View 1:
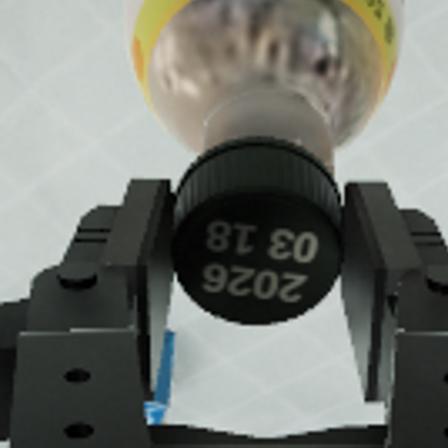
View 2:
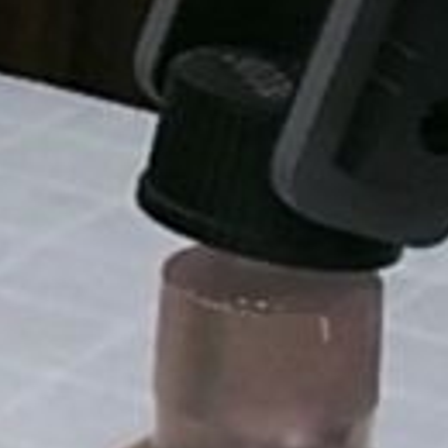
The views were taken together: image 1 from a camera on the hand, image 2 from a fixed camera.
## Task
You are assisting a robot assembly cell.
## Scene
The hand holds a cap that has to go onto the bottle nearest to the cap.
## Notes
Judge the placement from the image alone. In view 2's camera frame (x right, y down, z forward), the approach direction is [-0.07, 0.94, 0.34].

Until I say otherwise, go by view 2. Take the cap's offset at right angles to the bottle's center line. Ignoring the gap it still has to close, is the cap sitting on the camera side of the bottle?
No

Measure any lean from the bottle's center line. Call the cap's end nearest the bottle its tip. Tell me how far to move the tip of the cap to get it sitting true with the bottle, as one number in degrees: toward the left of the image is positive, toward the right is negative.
-8°

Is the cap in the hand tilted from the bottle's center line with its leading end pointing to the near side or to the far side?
Near side

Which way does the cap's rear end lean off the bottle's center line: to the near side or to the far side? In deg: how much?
5° to the far side

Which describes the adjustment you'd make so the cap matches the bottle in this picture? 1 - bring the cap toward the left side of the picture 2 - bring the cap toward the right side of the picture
2

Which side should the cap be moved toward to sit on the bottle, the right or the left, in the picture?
right

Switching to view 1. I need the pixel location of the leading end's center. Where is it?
(257, 209)

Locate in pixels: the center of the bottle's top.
(267, 190)

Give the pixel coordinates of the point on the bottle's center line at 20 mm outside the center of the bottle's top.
(270, 266)

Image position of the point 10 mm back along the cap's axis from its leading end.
(257, 240)

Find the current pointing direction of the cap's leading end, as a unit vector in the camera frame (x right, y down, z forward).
[0.00, -0.41, 0.91]

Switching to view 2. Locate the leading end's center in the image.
(268, 226)

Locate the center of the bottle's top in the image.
(272, 277)

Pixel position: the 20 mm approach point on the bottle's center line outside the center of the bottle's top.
(286, 107)

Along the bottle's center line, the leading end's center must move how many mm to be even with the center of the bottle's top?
5.3 mm

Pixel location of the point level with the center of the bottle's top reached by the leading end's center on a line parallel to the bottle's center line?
(265, 271)

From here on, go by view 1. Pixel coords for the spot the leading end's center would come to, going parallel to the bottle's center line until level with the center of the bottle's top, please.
(257, 191)
